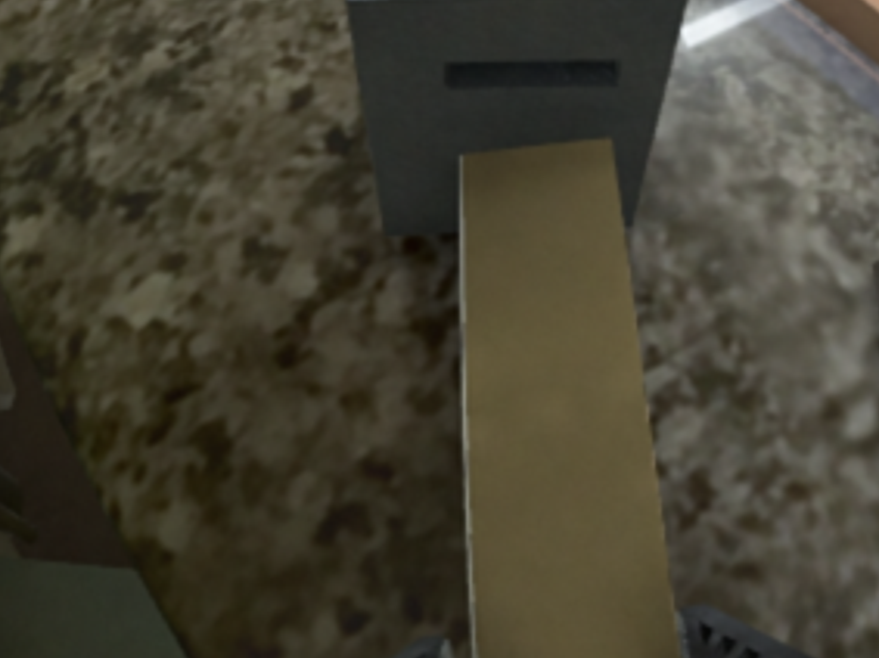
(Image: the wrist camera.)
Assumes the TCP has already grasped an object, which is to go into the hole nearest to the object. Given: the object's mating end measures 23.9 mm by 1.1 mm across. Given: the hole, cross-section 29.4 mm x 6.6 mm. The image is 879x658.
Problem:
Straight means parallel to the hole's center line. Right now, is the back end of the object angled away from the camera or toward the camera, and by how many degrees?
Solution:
Toward the camera, 8 degrees

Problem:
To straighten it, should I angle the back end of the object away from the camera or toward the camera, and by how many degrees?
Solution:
Away from the camera, 8 degrees

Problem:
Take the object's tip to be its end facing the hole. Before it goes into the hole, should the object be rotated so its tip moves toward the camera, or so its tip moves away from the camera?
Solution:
It should be rotated so its tip moves toward the camera.

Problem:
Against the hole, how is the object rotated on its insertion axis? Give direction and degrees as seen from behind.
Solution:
Anticlockwise 8°
